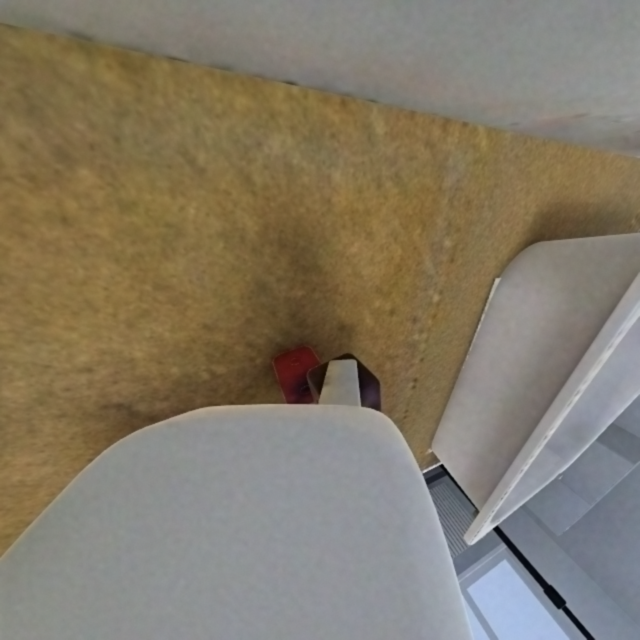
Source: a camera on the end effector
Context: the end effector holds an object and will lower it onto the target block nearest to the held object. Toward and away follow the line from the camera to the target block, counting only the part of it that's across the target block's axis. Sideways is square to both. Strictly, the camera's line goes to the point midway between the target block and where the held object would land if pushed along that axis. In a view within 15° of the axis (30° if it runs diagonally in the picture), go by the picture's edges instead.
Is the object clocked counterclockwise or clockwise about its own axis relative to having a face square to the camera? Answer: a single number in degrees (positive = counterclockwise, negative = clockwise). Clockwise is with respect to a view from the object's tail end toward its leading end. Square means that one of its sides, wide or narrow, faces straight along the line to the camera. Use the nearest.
-19
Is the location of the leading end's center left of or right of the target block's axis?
right
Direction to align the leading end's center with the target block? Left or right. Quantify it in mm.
left, 20.2 mm
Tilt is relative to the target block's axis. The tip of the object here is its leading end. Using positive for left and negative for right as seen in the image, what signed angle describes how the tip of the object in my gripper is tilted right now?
3°
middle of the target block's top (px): (306, 390)
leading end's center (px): (331, 377)
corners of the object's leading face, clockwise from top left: (304, 369), (349, 349), (353, 384), (314, 404)
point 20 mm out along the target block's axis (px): (316, 411)
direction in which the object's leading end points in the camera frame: [-0.42, -0.40, 0.82]
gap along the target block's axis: 3.4 mm
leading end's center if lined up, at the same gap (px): (307, 393)
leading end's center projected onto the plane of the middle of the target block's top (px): (329, 374)
